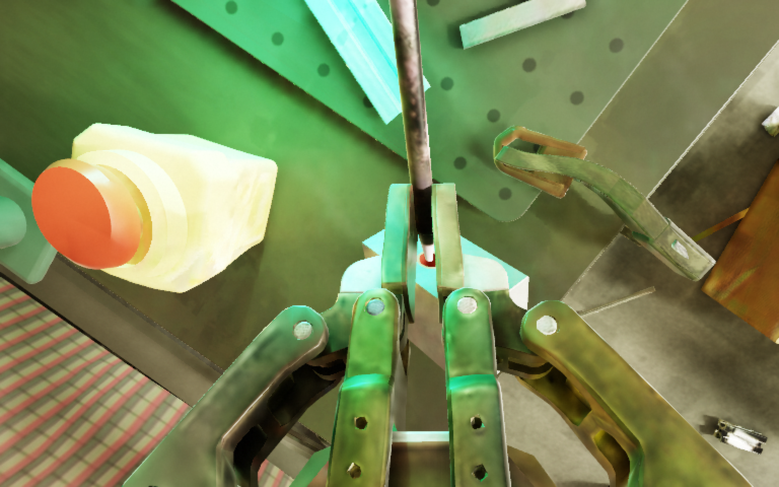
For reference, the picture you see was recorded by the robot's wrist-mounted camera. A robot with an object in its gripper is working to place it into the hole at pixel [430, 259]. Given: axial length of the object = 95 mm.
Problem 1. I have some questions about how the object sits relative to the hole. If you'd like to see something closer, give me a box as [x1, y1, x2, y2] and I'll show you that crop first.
[360, 190, 490, 320]
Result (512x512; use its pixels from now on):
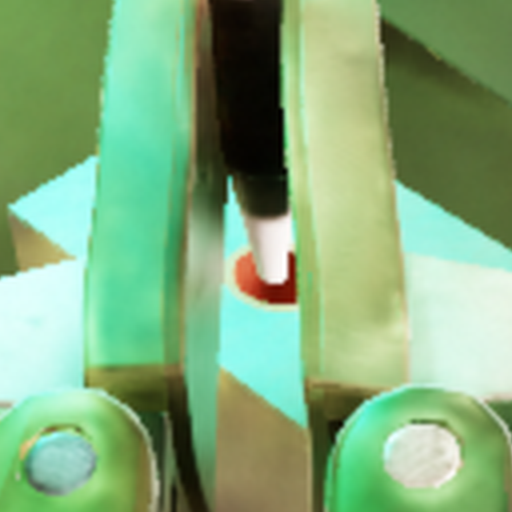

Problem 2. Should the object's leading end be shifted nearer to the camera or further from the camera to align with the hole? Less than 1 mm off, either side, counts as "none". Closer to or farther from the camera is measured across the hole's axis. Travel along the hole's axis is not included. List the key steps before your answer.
Leading end at (272, 276), hole at (276, 275)
Gap along the axis ≈ 6.1 mm
Pushed straight in, it lands at (278, 327)
Its miss has a component of 51.6 px nearer to the camera
Scale that way ≈ 7.44 px/mm
Offset = 51.6 / 7.44 = 6.9 mm
=> further

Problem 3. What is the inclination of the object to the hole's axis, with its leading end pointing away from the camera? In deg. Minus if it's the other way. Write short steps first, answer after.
If it were straight, the object would be seen about 48° from end-on
It's seen about 49° from end-on
Its back end leans 49 - 48 = 1° further from the camera, so its leading end points nearer to the camera
=> -1

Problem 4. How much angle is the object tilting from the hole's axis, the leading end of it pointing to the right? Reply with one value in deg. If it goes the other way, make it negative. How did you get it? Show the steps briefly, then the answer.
Leading end at (272, 276)
20 mm back along its center line: (253, 90)
If it were straight, that would be at (250, 92)
The difference has a component of 2.8 px to the right
At about 12.38 px/mm, that's 2.8 / 12.38 = 0.2 mm
Its back end leans asin(0.2 / 20) = 1° that way, so its leading end points to the left
=> -1

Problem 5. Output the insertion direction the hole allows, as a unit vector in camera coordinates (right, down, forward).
[0.14, 0.76, 0.63]
